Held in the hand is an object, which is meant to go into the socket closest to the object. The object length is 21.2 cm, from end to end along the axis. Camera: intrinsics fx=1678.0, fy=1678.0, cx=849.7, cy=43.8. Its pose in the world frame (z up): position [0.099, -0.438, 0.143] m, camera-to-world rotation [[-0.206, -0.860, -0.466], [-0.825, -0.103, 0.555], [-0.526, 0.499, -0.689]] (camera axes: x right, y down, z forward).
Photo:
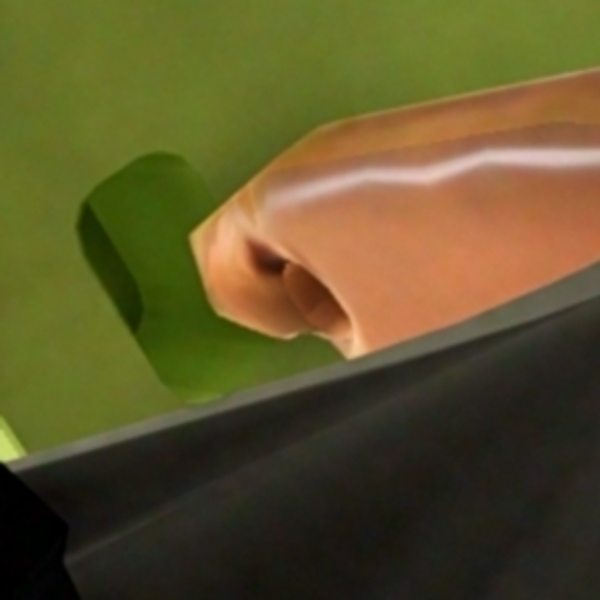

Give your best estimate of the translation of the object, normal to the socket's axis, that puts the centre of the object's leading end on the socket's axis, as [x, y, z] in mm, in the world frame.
[-4.2, -0.7, 0.2]
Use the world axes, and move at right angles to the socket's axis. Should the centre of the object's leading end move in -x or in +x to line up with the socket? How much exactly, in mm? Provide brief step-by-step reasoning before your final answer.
Move down in the image ≈ 3.4 mm, along [-0.76, -0.12, 0.64]
Move away from the camera ≈ 2.6 mm, along [-0.64, -0.10, -0.76]
x: 3.4 × -0.76 + 2.6 × -0.64 = -4.2 mm
So: -x, 4.2 mm
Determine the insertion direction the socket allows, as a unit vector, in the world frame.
[-0.16, 0.99, 0.00]
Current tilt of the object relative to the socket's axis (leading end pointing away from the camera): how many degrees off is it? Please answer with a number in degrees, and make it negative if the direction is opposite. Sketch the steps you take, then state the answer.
If it were straight, the object would be seen about 31° from end-on
It's seen about 32° from end-on
Its tail end leans 32 - 31 = 1° away from the camera, so its leading end points towards the camera
So: -1
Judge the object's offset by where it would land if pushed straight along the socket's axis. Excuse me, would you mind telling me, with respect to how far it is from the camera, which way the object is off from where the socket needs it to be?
Too near the camera
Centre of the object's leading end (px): [216, 241]
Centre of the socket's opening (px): [181, 278]
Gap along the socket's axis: 9.0 mm
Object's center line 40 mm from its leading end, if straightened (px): [525, 263]
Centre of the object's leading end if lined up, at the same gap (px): [237, 283]
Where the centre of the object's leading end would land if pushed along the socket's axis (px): [160, 237]
